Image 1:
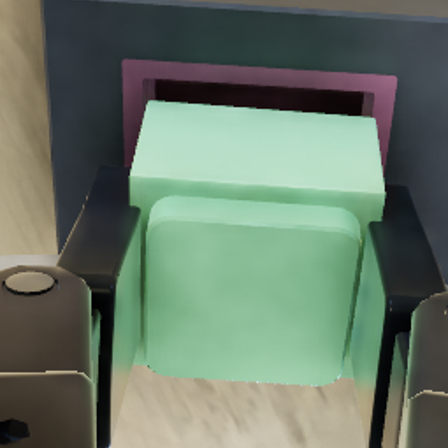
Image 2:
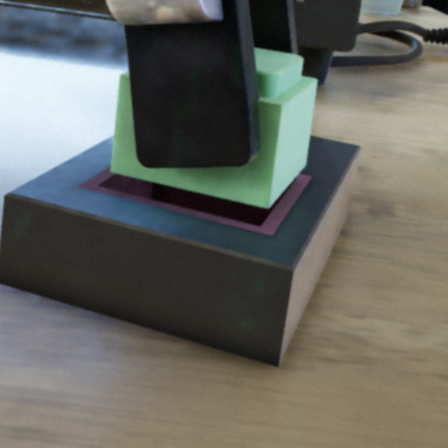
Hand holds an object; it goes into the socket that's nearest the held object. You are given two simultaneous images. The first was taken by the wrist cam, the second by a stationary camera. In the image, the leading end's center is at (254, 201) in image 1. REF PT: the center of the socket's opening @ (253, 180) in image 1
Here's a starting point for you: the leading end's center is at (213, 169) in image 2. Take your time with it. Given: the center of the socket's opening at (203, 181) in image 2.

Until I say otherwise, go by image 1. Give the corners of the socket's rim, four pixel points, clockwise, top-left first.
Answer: (142, 78), (375, 92), (352, 272), (145, 260)
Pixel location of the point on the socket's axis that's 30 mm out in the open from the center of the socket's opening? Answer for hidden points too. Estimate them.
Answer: (244, 317)
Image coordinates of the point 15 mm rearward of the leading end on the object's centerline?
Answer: (251, 265)
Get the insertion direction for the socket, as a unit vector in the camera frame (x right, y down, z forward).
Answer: [0.01, -0.55, 0.84]
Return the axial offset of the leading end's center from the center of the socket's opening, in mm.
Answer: 2.9
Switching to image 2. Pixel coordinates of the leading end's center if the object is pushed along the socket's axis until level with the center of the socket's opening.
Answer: (211, 182)
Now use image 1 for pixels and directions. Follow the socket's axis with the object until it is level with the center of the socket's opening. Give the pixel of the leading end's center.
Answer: (255, 190)
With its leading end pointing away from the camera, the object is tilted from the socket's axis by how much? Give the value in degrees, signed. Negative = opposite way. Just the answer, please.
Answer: +1
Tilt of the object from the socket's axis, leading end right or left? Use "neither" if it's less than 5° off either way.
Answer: neither
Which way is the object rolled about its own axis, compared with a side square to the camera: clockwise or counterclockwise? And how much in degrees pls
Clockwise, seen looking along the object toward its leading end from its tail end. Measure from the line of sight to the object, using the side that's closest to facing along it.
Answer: 1° clockwise
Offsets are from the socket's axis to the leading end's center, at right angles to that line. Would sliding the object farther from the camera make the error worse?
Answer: Yes
